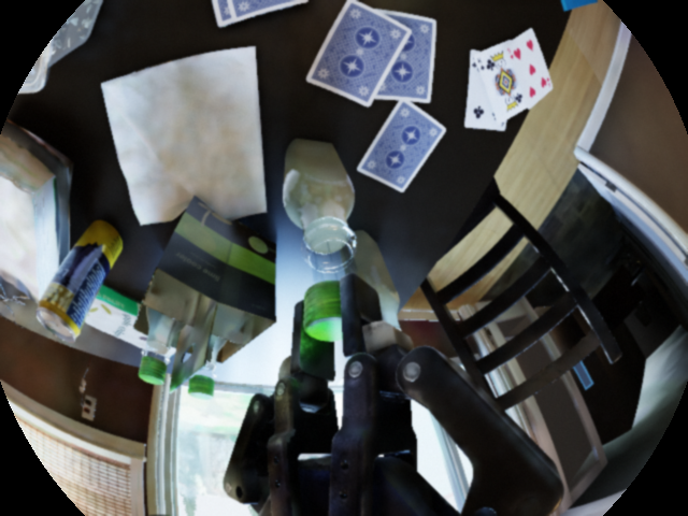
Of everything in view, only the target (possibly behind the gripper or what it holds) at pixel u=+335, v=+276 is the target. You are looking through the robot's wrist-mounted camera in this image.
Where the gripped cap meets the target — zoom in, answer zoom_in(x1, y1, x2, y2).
zoom_in(260, 230, 390, 360)
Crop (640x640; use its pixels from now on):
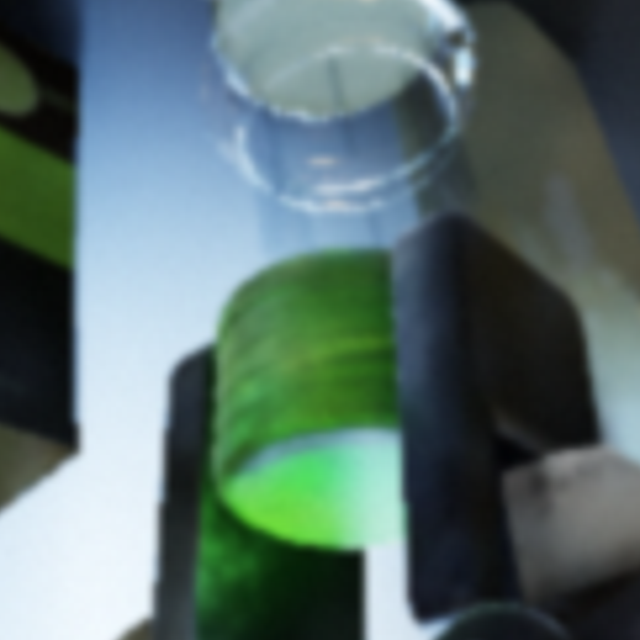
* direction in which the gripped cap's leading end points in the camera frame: [-0.06, -0.72, 0.69]
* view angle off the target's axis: 47°
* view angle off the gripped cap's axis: 55°
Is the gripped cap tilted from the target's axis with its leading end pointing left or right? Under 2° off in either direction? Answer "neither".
right
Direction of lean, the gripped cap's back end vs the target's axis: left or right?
left
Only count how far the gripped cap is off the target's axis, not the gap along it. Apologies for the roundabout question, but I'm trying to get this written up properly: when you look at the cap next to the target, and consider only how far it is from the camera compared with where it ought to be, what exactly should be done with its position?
Move it closer to the camera
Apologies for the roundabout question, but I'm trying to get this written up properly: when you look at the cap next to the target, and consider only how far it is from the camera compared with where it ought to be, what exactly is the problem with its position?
It's too far from the camera
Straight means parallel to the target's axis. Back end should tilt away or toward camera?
toward
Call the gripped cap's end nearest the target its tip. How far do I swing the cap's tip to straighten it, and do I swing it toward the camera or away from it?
3°, away from the camera
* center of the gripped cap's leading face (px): (352, 328)
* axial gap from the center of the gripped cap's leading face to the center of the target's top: 4 mm
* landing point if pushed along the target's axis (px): (347, 300)
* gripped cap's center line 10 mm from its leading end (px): (356, 418)
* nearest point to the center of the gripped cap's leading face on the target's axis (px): (377, 257)
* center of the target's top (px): (371, 229)
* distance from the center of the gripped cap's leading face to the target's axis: 10 mm
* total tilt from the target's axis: 8°
